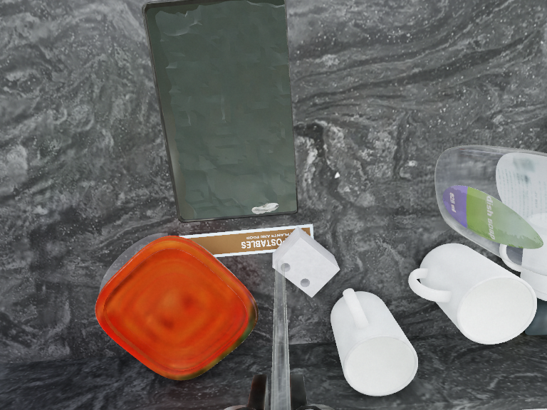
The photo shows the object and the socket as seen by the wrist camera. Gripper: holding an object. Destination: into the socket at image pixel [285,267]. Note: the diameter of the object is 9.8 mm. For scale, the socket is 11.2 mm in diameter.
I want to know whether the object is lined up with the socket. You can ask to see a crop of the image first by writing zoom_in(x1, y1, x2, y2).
zoom_in(240, 220, 340, 320)
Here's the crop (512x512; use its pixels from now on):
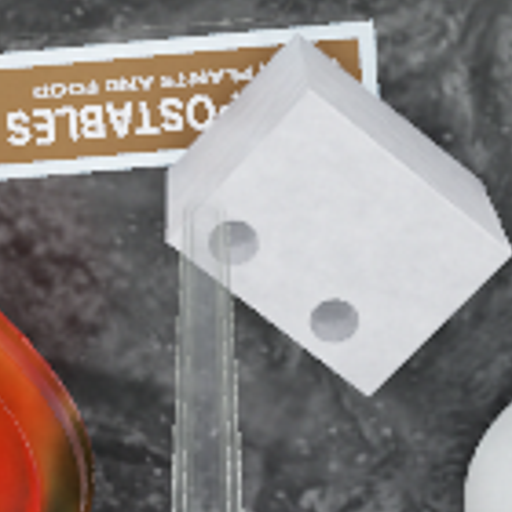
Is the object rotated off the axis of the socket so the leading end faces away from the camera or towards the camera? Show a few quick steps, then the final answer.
If it were straight, the object would be seen about 26° from end-on
It's seen about 20° from end-on
Its back end leans 26 - 20 = 6° towards the camera, so its leading end points away from the camera
Answer: Away
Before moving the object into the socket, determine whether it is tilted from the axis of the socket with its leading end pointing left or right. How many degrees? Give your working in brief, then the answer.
Leading end at [204, 217]
50 mm back along its center line: [205, 312]
If it were straight, that would be at [209, 336]
The difference has a component of 2.6 px left
At about 5.39 px/mm, that's 2.6 / 5.39 = 0.5 mm
Its back end leans asin(0.5 / 50) = 1° that way, so its leading end points right
Answer: 1° right
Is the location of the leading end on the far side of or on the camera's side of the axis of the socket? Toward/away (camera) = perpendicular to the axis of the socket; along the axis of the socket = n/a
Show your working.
Leading end at [204, 217], socket at [233, 242]
Gap along the axis ≈ 4.3 mm
Pushed straight in, it lands at [204, 208]
Its miss has a component of 36.0 px towards the camera
Scale that way ≈ 4.11 px/mm
Offset = 36.0 / 4.11 = 8.8 mm
Answer: Camera's side
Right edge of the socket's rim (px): [259, 241]
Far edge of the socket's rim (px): [235, 265]
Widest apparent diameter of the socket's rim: 51 px
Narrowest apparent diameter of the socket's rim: 46 px
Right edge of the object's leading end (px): [227, 215]
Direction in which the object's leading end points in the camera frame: [0.02, -0.17, 0.99]
